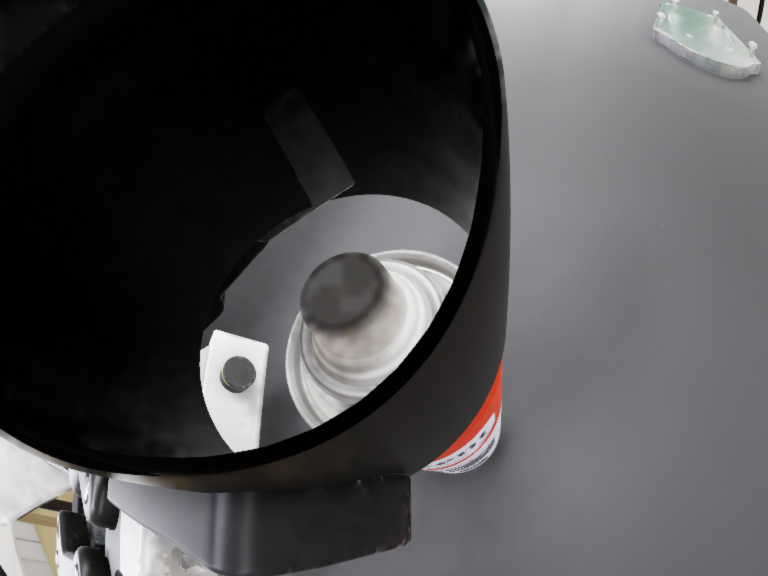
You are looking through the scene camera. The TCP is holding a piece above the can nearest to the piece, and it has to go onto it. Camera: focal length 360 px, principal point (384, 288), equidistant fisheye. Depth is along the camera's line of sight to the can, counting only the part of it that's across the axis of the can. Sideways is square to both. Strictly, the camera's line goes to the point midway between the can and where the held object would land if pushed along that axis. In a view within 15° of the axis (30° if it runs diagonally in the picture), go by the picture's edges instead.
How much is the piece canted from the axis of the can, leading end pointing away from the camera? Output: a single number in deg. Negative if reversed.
1.6

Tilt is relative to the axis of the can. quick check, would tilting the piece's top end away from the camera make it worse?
no

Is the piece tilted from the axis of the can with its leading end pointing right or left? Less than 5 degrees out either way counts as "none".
none

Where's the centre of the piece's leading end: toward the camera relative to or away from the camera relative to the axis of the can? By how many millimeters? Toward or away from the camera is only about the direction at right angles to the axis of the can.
5.0 mm toward

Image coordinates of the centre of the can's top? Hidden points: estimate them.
(340, 289)

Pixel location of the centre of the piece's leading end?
(327, 318)

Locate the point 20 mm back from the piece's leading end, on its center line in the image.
(258, 240)

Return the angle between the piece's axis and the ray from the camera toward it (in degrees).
35.2

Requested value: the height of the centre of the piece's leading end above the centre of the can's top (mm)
3.0

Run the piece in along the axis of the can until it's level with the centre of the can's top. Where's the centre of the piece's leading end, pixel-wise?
(335, 326)

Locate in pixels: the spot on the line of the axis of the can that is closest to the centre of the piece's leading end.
(333, 280)

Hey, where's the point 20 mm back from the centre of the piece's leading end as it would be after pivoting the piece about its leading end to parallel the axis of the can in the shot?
(253, 240)
